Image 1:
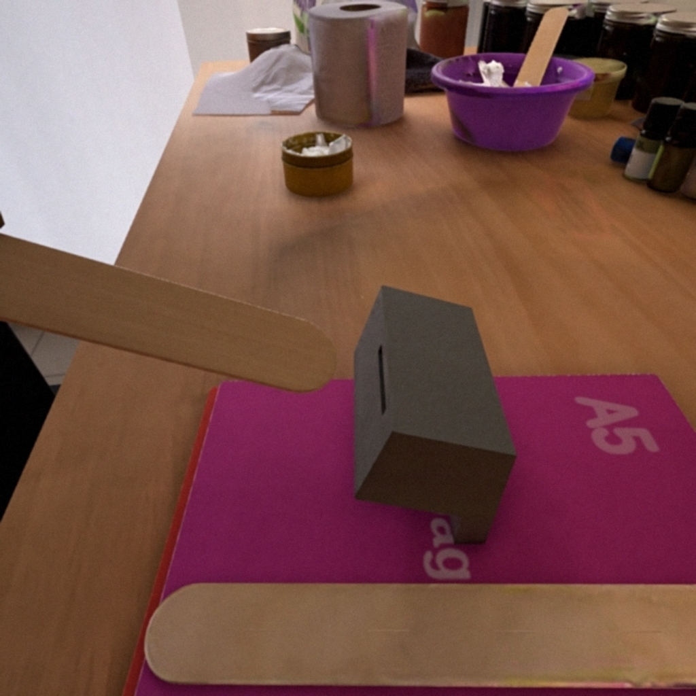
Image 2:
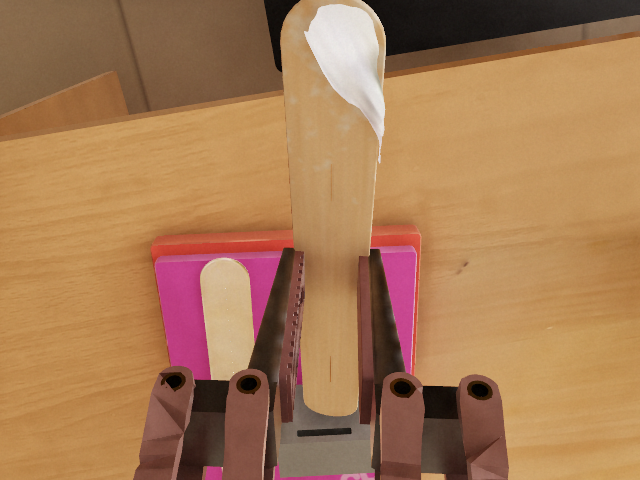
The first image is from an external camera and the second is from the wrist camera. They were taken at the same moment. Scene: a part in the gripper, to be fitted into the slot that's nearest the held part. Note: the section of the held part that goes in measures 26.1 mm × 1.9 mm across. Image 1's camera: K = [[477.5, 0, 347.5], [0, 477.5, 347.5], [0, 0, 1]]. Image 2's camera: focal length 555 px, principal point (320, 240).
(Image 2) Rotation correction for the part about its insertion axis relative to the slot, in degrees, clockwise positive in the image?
-11.7
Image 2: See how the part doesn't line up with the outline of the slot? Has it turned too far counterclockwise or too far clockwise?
clockwise
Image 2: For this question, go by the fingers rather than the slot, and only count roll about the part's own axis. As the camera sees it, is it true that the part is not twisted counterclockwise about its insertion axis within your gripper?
Yes
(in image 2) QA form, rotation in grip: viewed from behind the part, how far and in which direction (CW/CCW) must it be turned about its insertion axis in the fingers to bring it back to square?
6.5° CCW
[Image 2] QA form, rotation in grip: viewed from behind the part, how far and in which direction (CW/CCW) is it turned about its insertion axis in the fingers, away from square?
6.5° CW
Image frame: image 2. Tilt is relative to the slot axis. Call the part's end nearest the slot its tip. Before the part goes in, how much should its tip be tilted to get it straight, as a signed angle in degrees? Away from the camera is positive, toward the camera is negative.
-4.4°
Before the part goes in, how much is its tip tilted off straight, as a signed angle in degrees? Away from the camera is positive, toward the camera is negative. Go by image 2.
+4.4°
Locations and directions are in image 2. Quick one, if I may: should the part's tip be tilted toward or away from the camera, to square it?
Toward
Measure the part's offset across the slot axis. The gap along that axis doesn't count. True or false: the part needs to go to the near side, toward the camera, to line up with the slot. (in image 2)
True
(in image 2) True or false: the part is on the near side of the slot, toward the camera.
False
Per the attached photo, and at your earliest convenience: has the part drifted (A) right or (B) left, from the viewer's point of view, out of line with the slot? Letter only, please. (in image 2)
A
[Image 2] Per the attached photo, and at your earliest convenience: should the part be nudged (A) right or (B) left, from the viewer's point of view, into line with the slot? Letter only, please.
B
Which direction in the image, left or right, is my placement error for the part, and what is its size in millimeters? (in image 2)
Right, 3.0 mm
